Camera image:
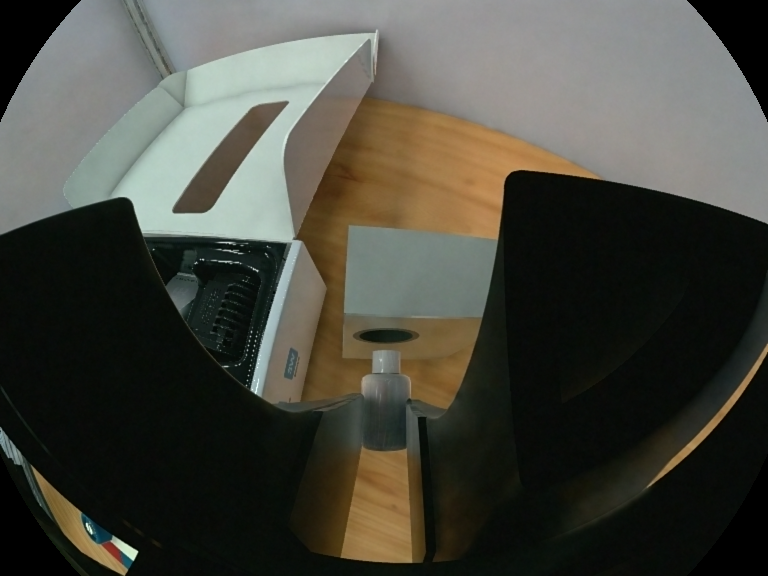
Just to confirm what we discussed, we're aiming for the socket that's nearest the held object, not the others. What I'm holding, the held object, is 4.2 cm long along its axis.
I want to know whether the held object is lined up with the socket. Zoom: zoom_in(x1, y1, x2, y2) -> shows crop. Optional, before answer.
zoom_in(290, 280, 500, 490)
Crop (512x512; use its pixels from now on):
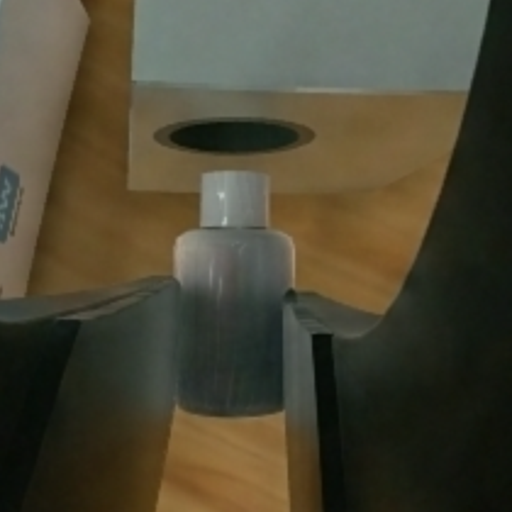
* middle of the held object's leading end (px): (235, 175)
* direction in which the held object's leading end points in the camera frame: [0.01, -0.94, 0.34]
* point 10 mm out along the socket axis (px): (235, 195)
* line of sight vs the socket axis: 76°
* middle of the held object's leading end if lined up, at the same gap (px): (234, 170)
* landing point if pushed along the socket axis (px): (234, 143)
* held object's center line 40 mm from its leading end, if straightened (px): (237, 403)
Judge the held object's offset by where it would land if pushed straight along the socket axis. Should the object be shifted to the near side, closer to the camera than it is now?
Yes
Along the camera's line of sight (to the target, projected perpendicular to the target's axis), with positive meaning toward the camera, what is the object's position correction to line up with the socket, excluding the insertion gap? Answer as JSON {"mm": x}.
{"mm": 4.0}
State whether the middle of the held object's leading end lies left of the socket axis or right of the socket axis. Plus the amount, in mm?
0.0 mm
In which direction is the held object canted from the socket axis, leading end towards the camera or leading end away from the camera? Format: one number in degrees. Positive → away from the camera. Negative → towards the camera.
-4
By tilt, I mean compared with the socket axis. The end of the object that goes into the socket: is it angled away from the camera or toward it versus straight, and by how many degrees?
Toward the camera, 4°
